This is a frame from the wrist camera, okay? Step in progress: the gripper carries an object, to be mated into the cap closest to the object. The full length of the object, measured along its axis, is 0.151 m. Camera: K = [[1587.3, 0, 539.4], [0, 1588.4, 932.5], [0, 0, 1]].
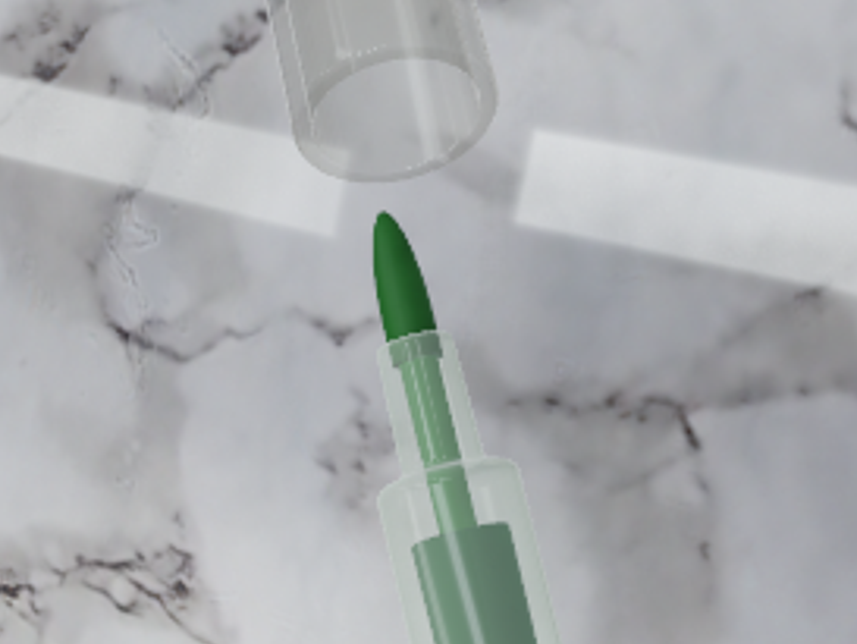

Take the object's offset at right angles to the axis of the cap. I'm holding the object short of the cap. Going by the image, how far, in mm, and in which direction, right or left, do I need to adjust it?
1.8 mm, right

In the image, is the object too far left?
Yes

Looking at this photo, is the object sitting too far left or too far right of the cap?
It's sitting too far left.

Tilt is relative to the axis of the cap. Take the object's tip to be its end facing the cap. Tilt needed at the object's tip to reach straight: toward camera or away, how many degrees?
Away, 16.8°
